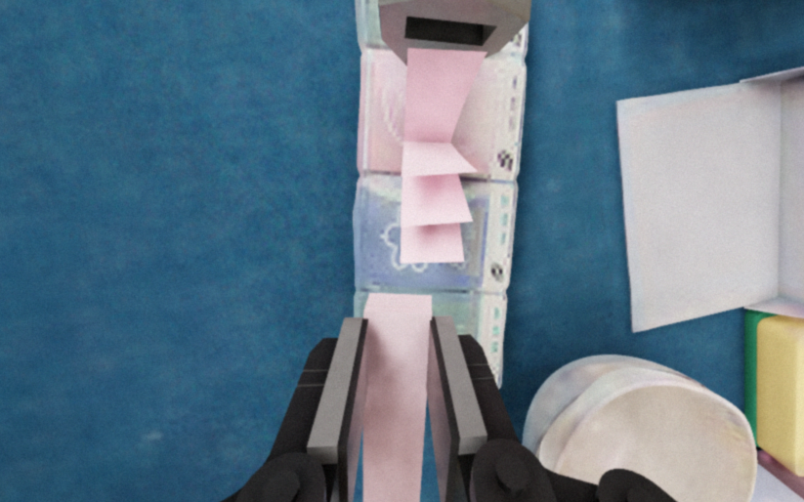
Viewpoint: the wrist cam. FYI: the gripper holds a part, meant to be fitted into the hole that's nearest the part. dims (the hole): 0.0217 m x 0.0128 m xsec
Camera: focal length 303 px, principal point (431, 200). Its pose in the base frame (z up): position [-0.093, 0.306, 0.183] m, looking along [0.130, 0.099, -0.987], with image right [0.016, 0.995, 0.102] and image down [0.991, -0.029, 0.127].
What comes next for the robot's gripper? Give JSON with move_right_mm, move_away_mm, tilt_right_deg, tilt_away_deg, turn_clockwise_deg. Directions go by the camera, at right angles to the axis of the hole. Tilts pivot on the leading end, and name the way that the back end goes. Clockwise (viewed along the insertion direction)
{"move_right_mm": 10.1, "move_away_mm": -1.7, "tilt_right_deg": 0, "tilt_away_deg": -8, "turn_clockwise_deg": 6}
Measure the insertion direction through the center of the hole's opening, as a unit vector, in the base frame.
[-1.00, 0.06, 0.00]
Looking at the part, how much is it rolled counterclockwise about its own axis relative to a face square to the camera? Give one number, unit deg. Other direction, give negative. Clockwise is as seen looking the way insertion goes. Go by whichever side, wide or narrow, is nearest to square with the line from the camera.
4
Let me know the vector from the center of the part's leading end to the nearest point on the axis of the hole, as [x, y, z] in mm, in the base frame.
[0.6, 9.9, 2.4]
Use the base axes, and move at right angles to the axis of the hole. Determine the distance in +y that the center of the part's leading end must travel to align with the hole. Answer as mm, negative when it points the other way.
9.9
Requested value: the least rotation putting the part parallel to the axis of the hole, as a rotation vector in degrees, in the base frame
[-1, -8, 0]
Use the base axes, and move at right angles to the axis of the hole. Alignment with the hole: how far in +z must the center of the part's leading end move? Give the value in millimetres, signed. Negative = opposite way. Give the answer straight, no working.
2.4
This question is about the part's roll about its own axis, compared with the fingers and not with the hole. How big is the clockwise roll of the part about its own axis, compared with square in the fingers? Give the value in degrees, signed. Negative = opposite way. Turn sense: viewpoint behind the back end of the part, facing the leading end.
-5
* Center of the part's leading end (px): (399, 303)
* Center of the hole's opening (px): (448, 32)
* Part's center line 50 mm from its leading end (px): (395, 433)
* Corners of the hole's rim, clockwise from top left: (406, 16), (497, 26), (482, 46), (404, 38)
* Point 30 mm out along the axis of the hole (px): (442, 151)
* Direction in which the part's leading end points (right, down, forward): [0.06, -0.96, -0.27]
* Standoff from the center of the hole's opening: 74.0 mm
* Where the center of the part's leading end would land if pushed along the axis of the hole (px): (409, 32)
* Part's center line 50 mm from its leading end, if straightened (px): (393, 456)
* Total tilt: 8°
